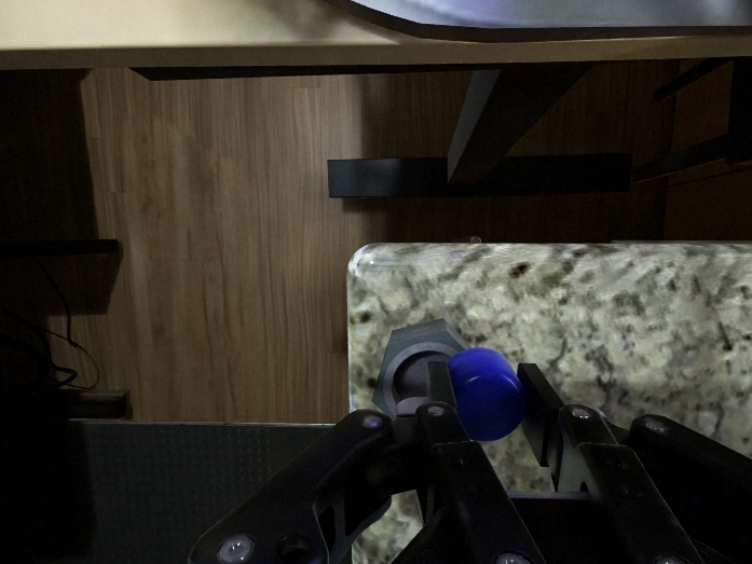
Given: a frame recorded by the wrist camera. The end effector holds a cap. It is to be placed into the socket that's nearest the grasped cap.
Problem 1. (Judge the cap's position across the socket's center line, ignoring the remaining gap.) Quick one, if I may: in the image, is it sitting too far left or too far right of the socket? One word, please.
right
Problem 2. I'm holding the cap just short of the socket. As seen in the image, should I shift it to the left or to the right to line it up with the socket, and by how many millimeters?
To the left, 19.6 mm
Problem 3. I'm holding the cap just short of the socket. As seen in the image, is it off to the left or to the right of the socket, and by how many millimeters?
To the right, 19.6 mm
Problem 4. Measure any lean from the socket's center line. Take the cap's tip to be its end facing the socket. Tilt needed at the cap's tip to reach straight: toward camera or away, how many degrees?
Away, 7°
